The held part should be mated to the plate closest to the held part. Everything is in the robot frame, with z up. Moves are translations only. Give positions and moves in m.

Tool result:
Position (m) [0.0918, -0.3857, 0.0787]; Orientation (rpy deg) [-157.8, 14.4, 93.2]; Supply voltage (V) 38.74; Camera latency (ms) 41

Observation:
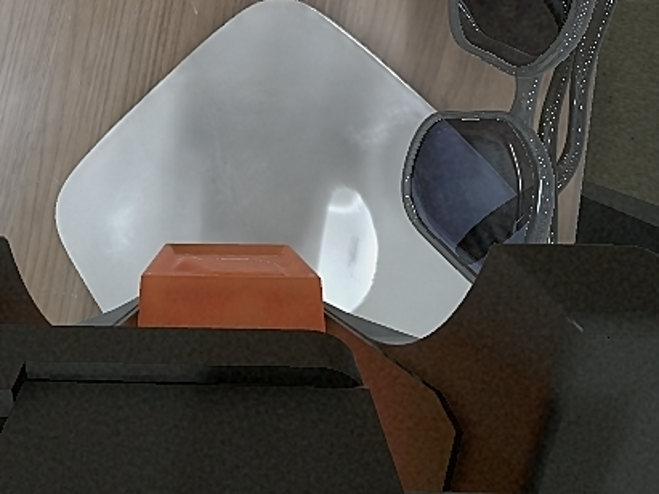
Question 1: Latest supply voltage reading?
38.74 V

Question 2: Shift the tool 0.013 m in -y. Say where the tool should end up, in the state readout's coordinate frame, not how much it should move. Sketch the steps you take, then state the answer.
Now at [0.0918, -0.3857, 0.0787]
Move by [0.0000, -0.0130, 0.0000]
x: 0.0918 + 0.0000 = 0.0918
y: -0.3857 - 0.0130 = -0.3987
z: 0.0787 + 0.0000 = 0.0787
Answer: [0.0918, -0.3987, 0.0787]
